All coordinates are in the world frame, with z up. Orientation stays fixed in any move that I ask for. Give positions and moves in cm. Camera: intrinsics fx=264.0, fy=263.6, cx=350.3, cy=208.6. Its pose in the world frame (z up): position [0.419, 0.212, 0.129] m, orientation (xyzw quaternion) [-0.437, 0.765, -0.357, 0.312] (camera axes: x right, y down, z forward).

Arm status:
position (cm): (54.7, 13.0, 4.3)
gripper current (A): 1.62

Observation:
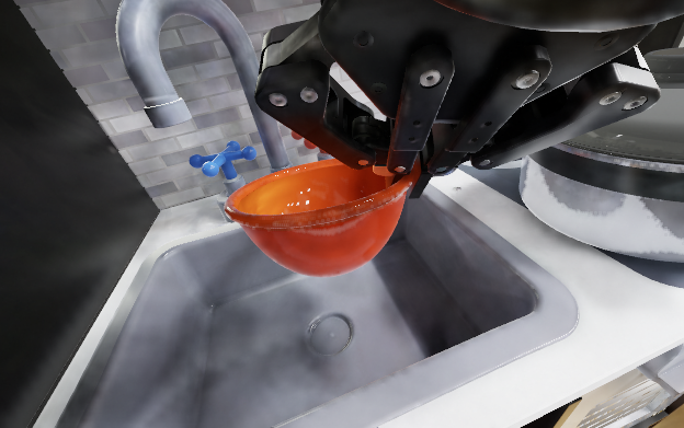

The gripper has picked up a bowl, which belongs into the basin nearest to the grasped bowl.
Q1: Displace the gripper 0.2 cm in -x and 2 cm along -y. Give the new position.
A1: (54.5, 11.0, 4.3)
